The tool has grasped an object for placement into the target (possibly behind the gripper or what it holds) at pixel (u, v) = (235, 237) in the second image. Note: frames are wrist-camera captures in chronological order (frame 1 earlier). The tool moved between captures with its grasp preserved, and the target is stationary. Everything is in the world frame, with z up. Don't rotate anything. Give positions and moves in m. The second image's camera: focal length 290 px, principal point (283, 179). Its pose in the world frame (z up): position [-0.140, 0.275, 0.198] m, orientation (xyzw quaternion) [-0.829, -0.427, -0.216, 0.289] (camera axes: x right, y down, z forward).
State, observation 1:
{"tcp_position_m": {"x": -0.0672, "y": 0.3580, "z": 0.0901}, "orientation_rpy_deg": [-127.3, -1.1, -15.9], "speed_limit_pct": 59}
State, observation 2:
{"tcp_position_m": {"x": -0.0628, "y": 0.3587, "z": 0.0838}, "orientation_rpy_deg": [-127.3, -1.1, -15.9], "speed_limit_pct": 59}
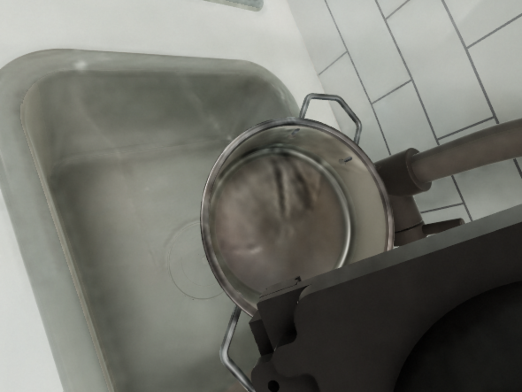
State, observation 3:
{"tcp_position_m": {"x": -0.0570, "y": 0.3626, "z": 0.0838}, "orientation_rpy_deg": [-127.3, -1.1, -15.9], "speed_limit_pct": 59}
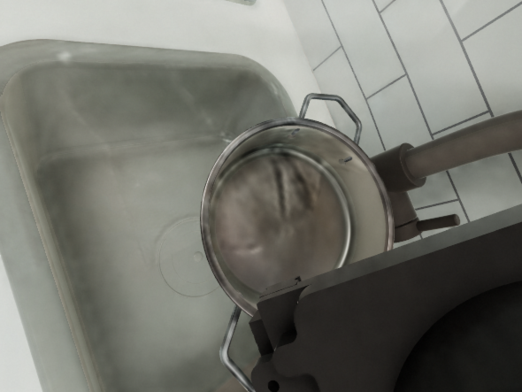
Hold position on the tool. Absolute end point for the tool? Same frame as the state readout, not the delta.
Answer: {"x": -0.0570, "y": 0.3626, "z": 0.0838}
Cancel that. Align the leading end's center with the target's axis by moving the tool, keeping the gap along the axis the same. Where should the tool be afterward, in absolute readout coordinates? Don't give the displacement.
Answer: {"x": -0.0639, "y": 0.3447, "z": 0.0838}
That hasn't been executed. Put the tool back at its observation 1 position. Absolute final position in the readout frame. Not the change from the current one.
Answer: {"x": -0.0672, "y": 0.3580, "z": 0.0901}
